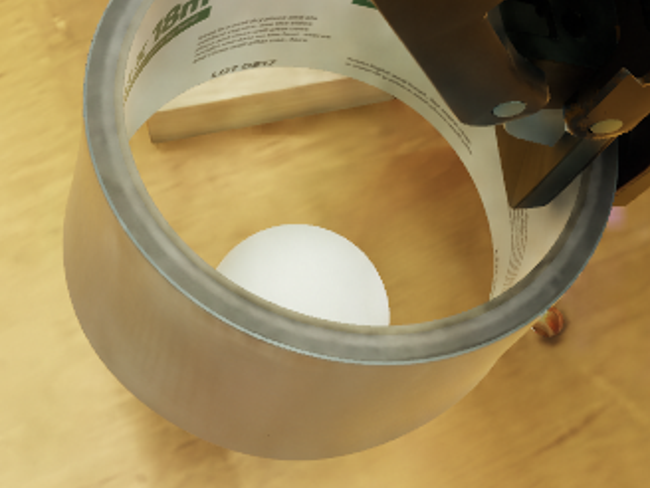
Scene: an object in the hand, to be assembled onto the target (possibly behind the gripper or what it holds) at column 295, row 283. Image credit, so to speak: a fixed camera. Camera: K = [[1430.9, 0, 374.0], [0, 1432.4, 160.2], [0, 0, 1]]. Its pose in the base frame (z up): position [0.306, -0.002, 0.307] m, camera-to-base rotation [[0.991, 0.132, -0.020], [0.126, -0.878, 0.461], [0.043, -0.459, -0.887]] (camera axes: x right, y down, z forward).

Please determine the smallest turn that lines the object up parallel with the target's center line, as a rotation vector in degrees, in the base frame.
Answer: [4, -11, 0]
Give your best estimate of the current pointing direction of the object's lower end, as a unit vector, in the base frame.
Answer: [-0.19, -0.08, -0.98]
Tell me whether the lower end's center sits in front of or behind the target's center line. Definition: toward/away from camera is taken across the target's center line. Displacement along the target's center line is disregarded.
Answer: behind
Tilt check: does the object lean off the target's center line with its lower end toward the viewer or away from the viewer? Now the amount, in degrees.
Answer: toward, 3°
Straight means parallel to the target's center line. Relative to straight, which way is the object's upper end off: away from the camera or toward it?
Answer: Its upper end is off away from the camera.
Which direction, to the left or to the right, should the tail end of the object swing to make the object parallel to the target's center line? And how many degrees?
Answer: left, 12°
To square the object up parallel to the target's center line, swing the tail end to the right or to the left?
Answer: left
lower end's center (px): (298, 232)
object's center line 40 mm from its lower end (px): (345, 127)
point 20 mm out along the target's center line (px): (294, 242)
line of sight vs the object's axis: 29°
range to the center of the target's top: 28.9 cm
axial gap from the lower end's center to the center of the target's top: 14.3 mm
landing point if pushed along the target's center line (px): (298, 262)
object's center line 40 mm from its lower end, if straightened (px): (297, 134)
